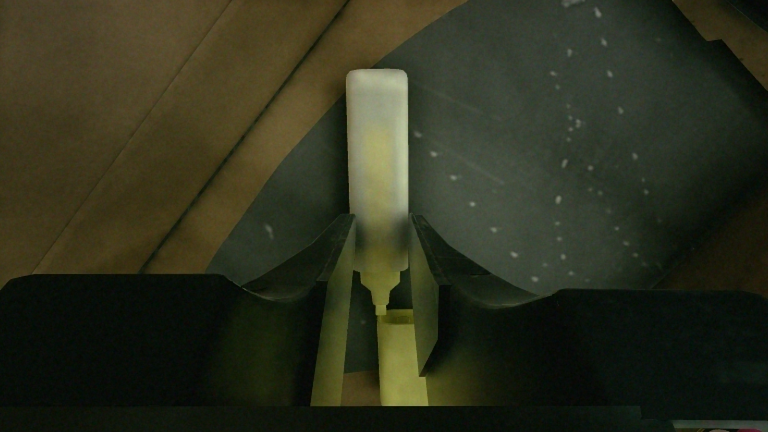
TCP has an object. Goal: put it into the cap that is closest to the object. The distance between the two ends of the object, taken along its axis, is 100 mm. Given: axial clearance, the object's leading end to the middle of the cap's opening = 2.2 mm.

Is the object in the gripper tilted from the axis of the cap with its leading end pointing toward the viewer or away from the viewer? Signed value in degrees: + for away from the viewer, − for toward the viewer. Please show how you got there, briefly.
If it were straight, the object would be seen about 65° from end-on
It's seen about 61° from end-on
Its back end leans 65 - 61 = 4° toward the viewer, so its leading end points away from the viewer
Final answer: 4
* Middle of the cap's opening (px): [403, 316]
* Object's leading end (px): [380, 314]
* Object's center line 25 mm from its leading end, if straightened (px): [379, 259]
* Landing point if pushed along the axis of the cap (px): [381, 319]
